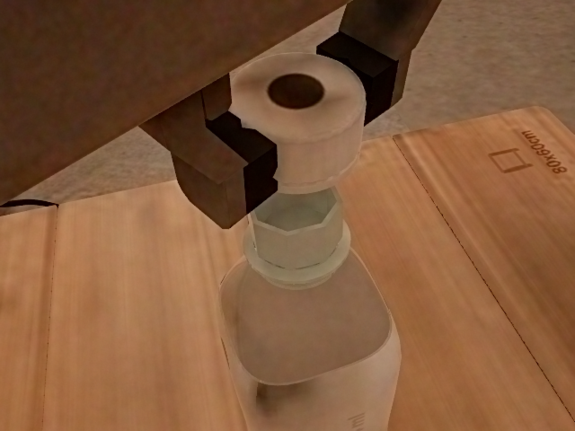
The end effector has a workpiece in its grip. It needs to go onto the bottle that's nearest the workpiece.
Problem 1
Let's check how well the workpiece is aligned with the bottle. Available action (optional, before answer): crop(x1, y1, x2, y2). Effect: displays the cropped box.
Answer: crop(170, 20, 440, 290)
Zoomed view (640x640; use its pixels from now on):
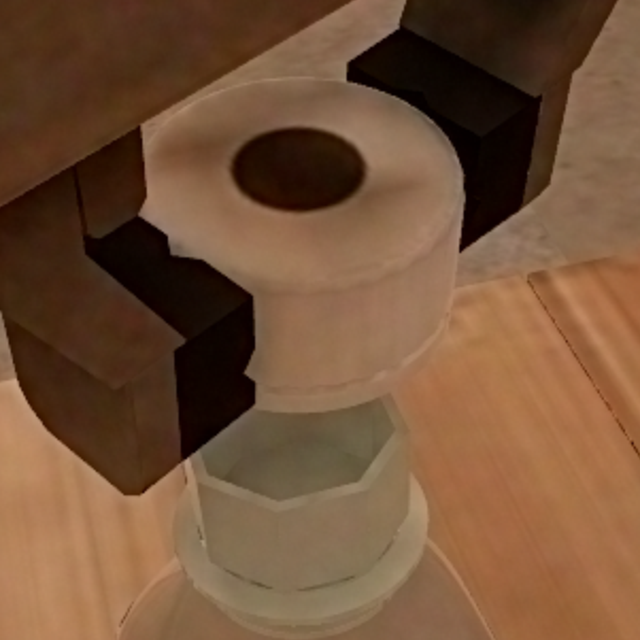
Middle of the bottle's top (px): [291, 424]
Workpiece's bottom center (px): [298, 303]
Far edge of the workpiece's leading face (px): [290, 205]
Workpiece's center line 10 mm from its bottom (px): [298, 229]
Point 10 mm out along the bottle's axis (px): [285, 357]
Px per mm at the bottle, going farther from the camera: 6.1
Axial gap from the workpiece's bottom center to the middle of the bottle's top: 16.3 mm
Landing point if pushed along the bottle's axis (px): [306, 416]
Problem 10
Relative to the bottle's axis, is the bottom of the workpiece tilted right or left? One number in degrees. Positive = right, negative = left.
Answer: -3
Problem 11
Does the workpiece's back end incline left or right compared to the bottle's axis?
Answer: Right
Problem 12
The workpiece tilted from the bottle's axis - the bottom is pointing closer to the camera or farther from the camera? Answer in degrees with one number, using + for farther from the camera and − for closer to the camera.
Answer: 5
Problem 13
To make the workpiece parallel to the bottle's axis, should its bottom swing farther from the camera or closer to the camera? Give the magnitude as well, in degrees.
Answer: 5° closer
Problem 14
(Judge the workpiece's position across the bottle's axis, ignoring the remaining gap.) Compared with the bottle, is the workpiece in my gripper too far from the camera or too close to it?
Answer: It's too far from the camera.
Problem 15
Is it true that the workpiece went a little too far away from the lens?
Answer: Yes
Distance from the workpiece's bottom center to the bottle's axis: 2.2 mm
